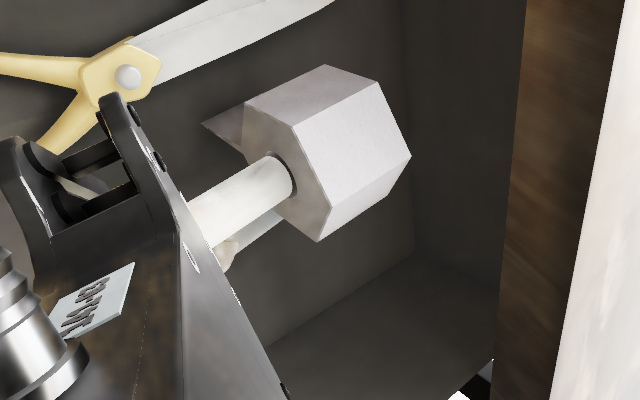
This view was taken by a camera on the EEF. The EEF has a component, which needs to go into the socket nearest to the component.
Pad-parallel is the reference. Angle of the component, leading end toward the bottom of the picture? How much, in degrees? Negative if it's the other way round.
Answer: 0
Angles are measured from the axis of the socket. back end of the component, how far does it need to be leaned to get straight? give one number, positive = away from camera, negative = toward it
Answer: +10°
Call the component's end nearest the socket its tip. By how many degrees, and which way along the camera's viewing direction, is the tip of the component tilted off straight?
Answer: 10° away from the camera
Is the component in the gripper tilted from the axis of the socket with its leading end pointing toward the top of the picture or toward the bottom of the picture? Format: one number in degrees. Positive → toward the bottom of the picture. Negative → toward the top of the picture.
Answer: -2
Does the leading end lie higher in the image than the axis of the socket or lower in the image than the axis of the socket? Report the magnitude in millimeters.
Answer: 0 mm
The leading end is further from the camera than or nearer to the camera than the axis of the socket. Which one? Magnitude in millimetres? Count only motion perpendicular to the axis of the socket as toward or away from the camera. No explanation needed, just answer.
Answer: further, 1 mm
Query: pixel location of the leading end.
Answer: [276, 176]
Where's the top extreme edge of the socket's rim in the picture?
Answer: [267, 151]
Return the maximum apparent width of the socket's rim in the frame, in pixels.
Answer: 54 px
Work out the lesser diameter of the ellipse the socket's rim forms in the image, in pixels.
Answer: 21 px
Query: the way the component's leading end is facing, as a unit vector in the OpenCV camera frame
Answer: [0.67, -0.48, 0.57]
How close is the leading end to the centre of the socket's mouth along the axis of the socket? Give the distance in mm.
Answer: 2 mm
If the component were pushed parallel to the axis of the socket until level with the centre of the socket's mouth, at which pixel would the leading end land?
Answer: [279, 174]
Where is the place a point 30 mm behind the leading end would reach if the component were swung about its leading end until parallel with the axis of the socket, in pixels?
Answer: [211, 214]
